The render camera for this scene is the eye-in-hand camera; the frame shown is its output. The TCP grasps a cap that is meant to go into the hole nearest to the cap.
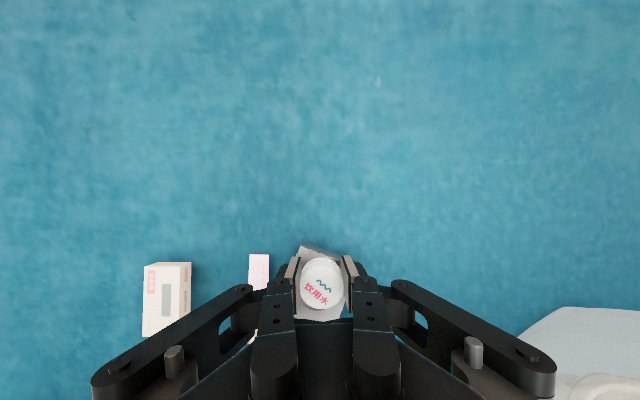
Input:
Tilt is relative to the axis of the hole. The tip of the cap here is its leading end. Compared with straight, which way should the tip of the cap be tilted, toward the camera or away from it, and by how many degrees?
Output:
Away from the camera, 7°
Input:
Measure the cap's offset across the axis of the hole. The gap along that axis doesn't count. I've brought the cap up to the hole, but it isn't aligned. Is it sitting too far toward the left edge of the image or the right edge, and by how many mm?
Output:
The right edge, 3.0 mm
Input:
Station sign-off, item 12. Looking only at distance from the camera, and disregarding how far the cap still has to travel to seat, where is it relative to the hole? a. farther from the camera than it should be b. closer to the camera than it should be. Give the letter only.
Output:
b
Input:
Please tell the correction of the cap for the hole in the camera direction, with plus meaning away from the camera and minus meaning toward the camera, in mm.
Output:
+10.5 mm
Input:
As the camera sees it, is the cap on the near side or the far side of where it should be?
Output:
the near side
